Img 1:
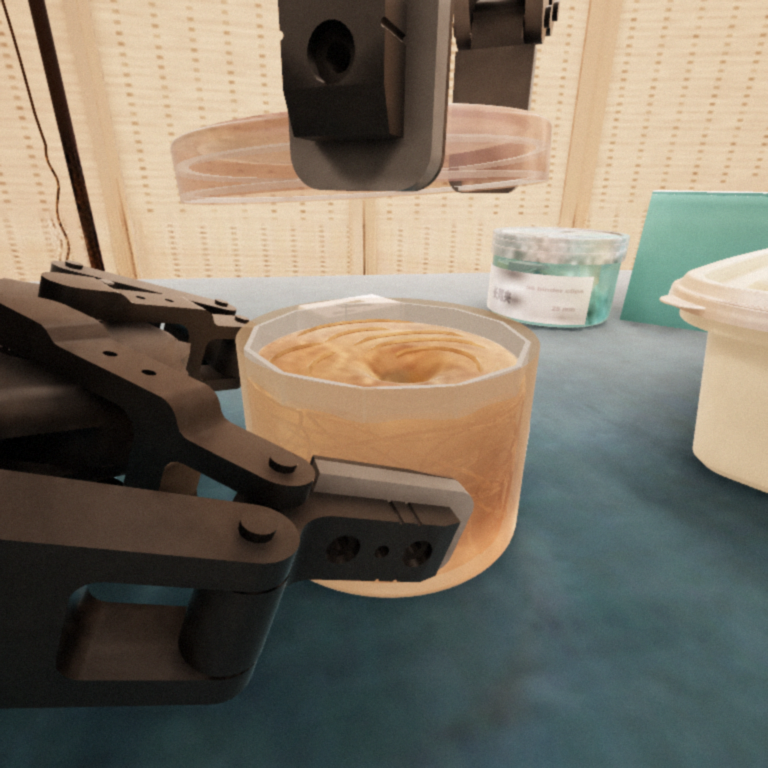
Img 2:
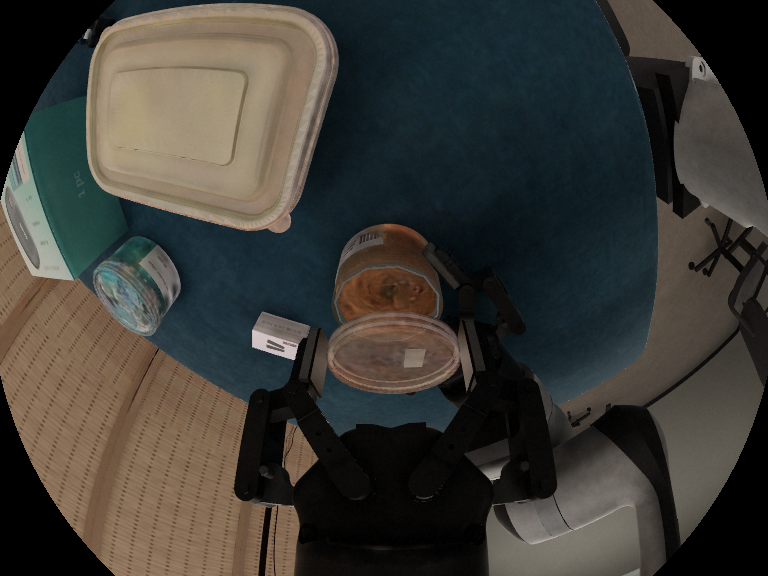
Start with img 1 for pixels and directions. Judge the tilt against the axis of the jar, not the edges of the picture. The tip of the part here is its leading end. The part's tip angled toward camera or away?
toward
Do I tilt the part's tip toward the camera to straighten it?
No.
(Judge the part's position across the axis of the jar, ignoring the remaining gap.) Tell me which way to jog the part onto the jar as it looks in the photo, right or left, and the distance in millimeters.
Right, 6.2 millimeters
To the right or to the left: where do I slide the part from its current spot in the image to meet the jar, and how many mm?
To the right, 6.2 mm
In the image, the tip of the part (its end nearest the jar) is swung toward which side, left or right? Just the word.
right
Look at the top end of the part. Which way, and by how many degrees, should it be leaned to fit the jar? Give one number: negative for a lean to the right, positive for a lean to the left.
-4°
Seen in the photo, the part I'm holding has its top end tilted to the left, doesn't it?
Yes
